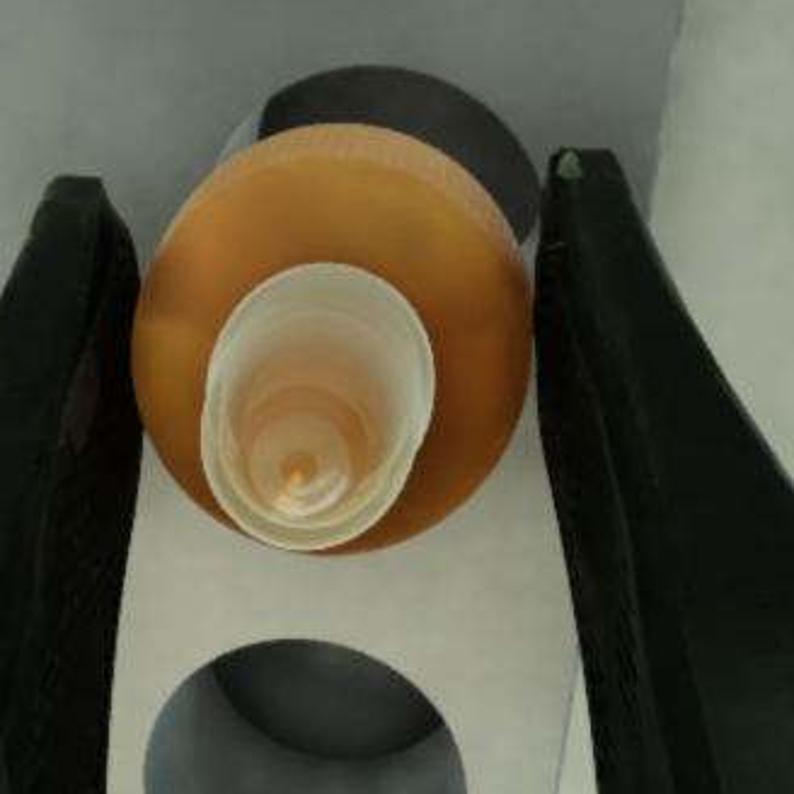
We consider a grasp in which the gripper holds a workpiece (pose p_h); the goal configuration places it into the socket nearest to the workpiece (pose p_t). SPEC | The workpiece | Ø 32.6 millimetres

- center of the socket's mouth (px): [374, 236]
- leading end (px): [340, 313]
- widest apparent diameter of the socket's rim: 349 px
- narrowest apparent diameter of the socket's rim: 332 px
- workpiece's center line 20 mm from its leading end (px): [324, 351]
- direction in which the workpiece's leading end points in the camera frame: [0.02, 0.04, 1.00]
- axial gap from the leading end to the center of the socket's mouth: 17 mm
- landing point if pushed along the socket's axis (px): [363, 252]
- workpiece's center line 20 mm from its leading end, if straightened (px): [306, 406]
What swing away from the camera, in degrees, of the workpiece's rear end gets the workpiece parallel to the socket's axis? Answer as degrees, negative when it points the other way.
13
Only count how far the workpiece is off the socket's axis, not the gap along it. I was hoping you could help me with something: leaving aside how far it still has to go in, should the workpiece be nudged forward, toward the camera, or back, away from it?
forward
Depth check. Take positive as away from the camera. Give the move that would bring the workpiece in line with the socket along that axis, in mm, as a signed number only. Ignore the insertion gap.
-2
